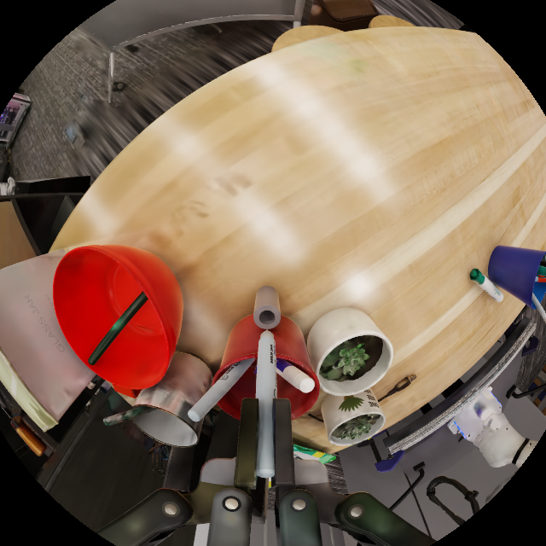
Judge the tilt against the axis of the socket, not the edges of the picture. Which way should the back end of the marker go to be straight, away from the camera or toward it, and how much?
Toward the camera, 2.3 degrees.
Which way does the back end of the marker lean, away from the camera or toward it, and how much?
Away from the camera, 2.3 degrees.
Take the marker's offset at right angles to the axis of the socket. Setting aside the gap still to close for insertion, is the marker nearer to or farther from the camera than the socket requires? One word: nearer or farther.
nearer
